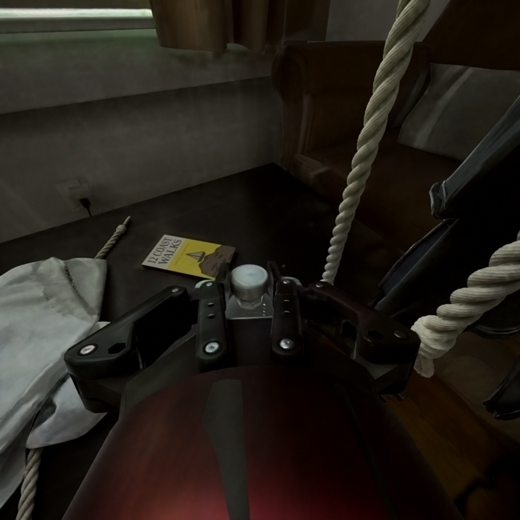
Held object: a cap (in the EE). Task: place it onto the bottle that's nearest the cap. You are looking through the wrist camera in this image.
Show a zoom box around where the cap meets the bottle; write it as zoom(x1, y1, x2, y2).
zoom(210, 230, 310, 330)
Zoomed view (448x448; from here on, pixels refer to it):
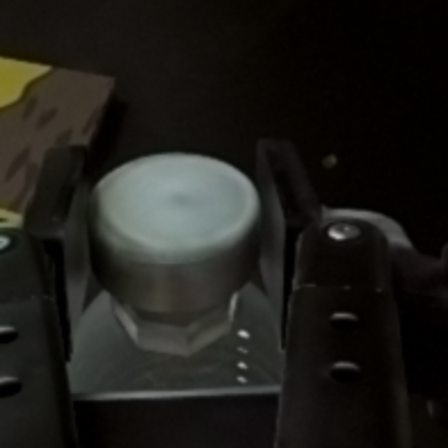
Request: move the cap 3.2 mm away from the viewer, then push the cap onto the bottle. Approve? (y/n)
No. Tilt the cap's top 16° toward the viewer, pivoting on its leading end. Then make that move, and guide it straight on.
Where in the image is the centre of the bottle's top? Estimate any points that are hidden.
(174, 277)
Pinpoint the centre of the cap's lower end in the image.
(175, 253)
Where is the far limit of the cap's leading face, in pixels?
(171, 201)
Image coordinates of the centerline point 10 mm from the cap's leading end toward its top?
(173, 208)
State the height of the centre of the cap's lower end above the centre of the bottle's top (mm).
13.1 mm
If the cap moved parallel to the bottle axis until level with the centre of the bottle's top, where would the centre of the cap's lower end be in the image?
(177, 292)
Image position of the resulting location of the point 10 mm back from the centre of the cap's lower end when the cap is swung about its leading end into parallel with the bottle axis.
(173, 220)
